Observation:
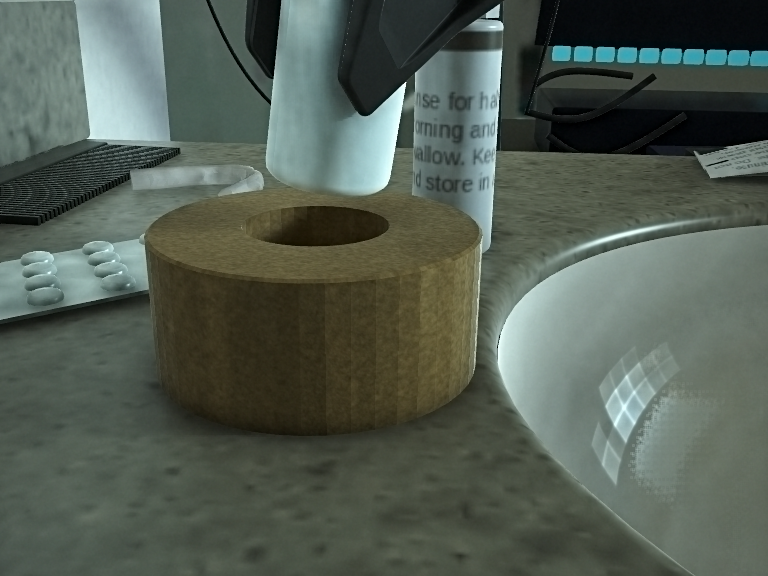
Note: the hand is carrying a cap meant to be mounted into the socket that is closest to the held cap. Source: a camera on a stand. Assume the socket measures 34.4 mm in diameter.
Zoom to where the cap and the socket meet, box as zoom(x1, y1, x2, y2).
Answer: zoom(180, 0, 460, 280)
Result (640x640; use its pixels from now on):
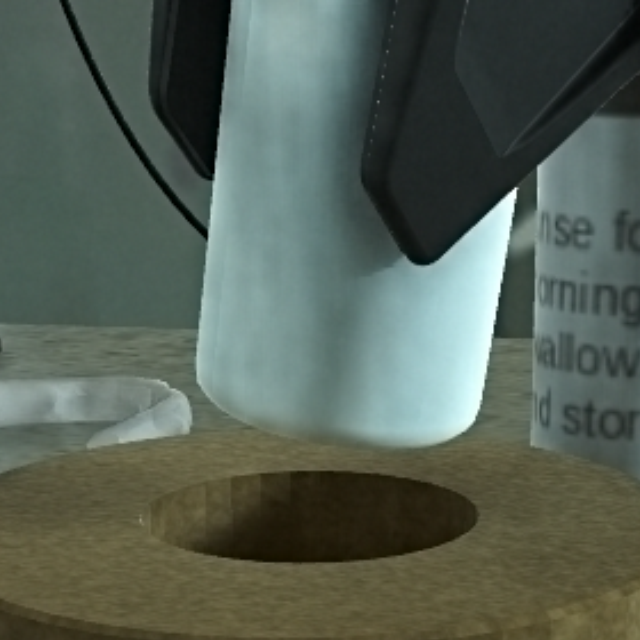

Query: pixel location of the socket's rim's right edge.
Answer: (479, 511)

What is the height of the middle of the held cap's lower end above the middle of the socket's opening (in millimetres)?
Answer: 9 mm

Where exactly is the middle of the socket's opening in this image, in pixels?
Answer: (311, 513)

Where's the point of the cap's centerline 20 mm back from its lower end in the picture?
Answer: (361, 216)

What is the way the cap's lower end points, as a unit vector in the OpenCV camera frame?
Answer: [-0.16, 0.89, 0.42]

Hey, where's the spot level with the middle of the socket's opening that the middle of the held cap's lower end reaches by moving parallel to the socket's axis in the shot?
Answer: (337, 491)

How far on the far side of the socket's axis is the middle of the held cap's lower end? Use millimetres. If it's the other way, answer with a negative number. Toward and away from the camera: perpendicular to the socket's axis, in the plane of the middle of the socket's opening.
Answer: +9

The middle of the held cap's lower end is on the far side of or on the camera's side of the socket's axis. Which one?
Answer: far side

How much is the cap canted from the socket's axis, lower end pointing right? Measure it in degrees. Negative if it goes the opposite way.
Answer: -8

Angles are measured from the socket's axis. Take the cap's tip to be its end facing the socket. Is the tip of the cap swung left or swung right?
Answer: It's swung left.

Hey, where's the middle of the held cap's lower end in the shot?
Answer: (336, 405)

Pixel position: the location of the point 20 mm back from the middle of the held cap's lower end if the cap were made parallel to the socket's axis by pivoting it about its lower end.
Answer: (333, 211)

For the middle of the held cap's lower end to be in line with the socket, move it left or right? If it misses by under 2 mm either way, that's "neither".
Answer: left

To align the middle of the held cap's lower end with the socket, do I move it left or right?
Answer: left

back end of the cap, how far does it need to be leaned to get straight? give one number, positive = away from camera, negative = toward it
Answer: +6°

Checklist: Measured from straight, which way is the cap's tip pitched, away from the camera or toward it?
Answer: The tip is pitched 6° away from the camera.
